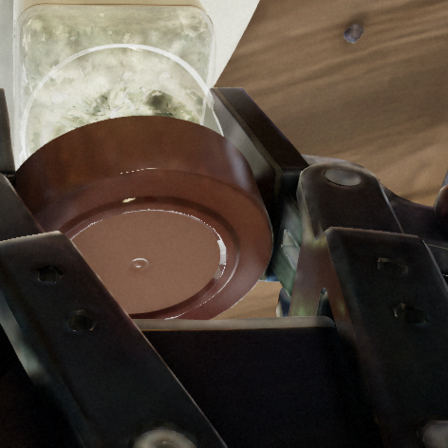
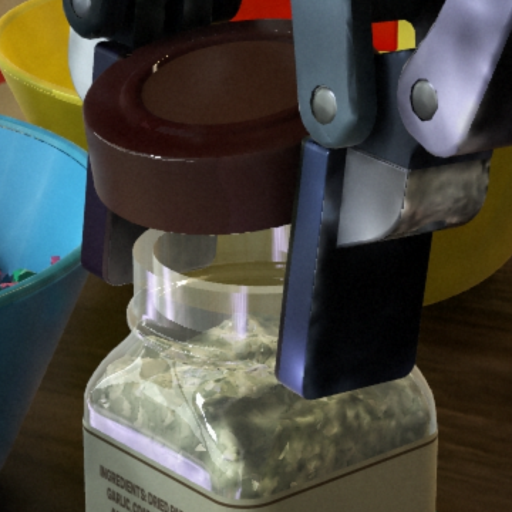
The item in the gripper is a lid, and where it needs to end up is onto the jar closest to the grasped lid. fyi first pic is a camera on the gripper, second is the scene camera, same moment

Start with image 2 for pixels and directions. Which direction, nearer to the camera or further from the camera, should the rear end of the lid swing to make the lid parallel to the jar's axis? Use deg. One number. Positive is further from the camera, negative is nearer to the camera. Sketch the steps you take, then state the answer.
Leading end at (245, 158)
10 mm back along its center line: (235, 97)
If it were straight, that would be at (244, 92)
The difference has a component of 3.4 px nearer to the camera
At about 1.92 px/mm, that's 3.4 / 1.92 = 1.8 mm
Its rear end leans asin(1.8 / 10) = 10° that way, so its leading end points further from the camera
So: 10

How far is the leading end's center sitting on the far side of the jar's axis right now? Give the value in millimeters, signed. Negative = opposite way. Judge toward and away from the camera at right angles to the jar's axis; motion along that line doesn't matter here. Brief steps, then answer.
Image 2: leading end at (245, 158), jar at (260, 247)
Image 1: leading end at (126, 209), jar at (125, 160)
Let g be the gap along the axis, d the offset away from image 2's camera, and s the offset to the right in image 2
s ≈ -2.1 mm
In image 2 it looks 13.1 mm out along the axis: 0.94 g + 0.34 d = 13.1
In image 1 it looks 8.4 mm out along the axis: 0.54 g - 0.69 d - 0.49 s = 8.4
Solving: g = 13.9 mm, d = 0.2 mm
So: 0.2
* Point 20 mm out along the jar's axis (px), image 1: (140, 222)
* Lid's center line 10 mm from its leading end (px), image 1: (136, 253)
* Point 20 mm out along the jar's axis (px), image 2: (259, 118)
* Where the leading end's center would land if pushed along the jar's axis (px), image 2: (245, 247)
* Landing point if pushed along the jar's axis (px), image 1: (117, 167)
